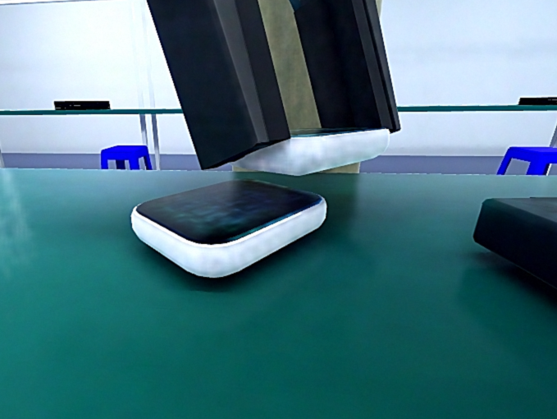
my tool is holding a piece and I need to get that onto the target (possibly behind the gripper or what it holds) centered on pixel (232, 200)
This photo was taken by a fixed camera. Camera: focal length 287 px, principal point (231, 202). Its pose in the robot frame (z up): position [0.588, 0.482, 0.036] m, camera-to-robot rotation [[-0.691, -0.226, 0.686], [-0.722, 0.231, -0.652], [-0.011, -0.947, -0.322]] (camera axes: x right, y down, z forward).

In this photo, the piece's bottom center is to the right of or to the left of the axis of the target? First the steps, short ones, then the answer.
Bottom at (303, 164), target at (232, 200)
Gap along the axis ≈ 6.2 mm
Pushed straight on, it lands at (301, 183)
Its miss has a component of 68.0 px to the right
Scale that way ≈ 3.33 px/mm
Offset = 68.0 / 3.33 = 20.4 mm
Answer: right

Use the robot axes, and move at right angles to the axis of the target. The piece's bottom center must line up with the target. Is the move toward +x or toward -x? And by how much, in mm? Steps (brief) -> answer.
Move to the right ≈ -20.4 mm, along [-0.78, -0.62, 0.00]
Move further from the camera ≈ -19.9 mm, along [0.62, -0.78, 0.00]
x: -20.4 × -0.78 + -19.9 × 0.62 = 3.6 mm
Answer: +x, 3.6 mm

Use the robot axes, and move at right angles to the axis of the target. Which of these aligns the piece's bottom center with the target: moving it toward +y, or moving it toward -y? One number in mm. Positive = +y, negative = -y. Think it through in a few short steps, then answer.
Move to the right ≈ -20.4 mm, along [-0.78, -0.62, 0.00]
Move further from the camera ≈ -19.9 mm, along [0.62, -0.78, 0.00]
y: -20.4 × -0.62 + -19.9 × -0.78 = 28.2 mm
Answer: 28.2

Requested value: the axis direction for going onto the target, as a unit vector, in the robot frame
[0.00, 0.00, -1.00]

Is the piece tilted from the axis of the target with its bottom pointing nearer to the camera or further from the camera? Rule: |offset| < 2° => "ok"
nearer

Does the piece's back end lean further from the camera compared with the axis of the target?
yes

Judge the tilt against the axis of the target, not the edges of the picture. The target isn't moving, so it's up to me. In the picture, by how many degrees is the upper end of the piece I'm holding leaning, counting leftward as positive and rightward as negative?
3°

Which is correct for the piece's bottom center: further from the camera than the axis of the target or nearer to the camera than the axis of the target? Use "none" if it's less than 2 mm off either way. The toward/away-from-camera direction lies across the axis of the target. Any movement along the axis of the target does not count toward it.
further

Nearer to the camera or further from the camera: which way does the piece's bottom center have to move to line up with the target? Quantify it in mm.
nearer, 19.9 mm

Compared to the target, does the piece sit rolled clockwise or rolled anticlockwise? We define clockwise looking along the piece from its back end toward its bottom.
clockwise

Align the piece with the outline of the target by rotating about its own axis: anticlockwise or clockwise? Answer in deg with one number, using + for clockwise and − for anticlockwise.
-5

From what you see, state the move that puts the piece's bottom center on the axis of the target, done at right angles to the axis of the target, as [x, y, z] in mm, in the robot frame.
[3.6, 28.3, 0.0]

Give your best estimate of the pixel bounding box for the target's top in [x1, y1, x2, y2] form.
[132, 177, 323, 245]

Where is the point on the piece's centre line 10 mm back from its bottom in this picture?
(303, 133)

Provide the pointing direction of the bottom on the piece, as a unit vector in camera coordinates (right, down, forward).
[0.05, 0.96, 0.27]

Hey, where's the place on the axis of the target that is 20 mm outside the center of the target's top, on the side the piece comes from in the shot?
(231, 125)

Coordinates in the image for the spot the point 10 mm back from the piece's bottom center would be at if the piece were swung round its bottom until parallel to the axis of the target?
(305, 133)

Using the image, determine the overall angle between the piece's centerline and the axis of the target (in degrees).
4°
